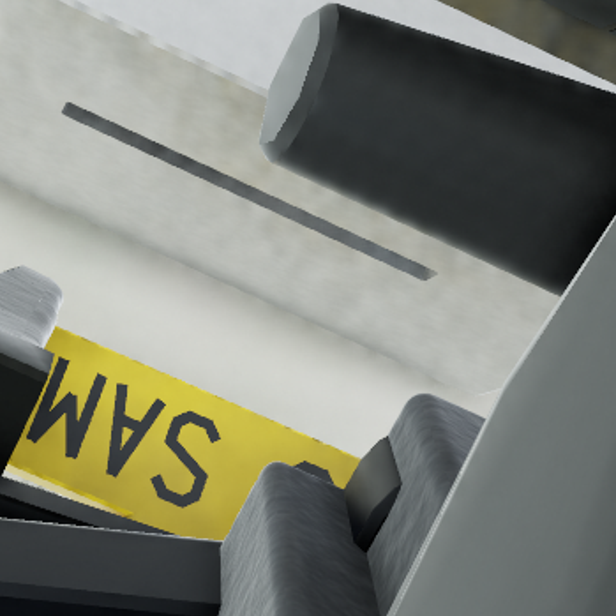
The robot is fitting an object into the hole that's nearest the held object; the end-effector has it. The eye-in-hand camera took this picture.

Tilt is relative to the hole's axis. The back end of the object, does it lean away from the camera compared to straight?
No
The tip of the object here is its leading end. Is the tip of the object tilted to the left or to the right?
The tip is tilted to the left.
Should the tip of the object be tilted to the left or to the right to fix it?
The tip should be tilted to the right.
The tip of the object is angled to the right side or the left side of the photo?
It is angled to the left side.
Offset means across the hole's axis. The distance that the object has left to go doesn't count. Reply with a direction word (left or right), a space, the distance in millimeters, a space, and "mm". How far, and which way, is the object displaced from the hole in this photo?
right 7 mm
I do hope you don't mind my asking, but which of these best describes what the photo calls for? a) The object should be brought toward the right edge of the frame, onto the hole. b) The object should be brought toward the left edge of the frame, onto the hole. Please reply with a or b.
b
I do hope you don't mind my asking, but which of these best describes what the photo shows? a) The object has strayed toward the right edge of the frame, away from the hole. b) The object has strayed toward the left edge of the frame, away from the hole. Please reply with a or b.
a
